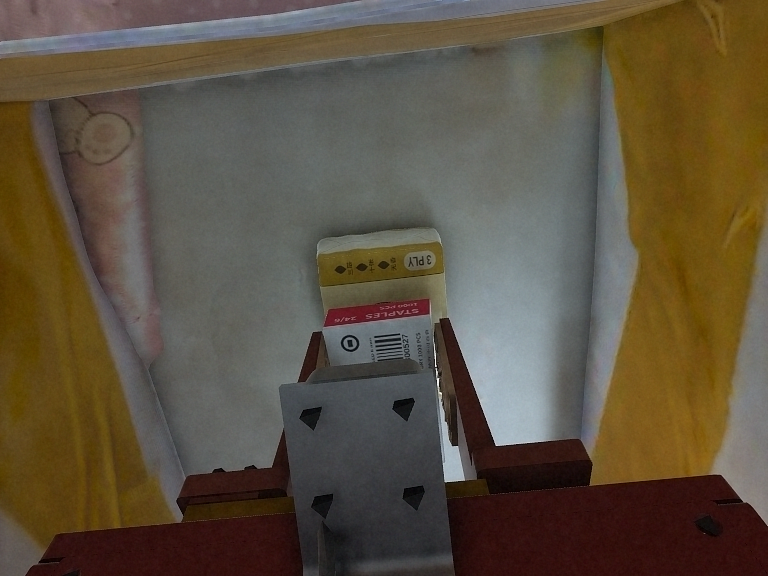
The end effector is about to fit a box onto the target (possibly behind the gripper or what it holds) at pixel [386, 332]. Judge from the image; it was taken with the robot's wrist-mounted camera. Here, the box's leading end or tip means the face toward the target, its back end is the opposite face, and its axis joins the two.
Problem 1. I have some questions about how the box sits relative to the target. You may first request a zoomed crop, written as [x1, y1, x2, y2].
[190, 110, 570, 490]
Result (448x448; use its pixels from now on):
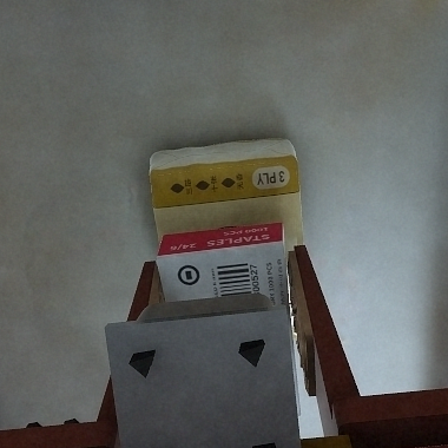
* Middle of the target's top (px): (232, 261)
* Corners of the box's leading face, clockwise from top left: (162, 233), (282, 220), (295, 386), (192, 395)
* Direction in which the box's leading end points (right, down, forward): [-0.01, -0.44, 0.90]
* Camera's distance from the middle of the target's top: 20.1 cm
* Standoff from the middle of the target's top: 18.8 mm
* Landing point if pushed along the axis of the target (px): (232, 287)
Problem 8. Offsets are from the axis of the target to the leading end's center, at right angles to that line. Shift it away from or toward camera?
Toward
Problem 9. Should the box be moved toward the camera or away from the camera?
toward the camera
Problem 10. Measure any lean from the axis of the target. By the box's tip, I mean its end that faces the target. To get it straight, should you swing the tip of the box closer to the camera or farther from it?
farther
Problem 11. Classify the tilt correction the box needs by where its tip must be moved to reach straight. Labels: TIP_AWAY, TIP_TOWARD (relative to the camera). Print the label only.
TIP_AWAY
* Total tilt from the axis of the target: 3.3°
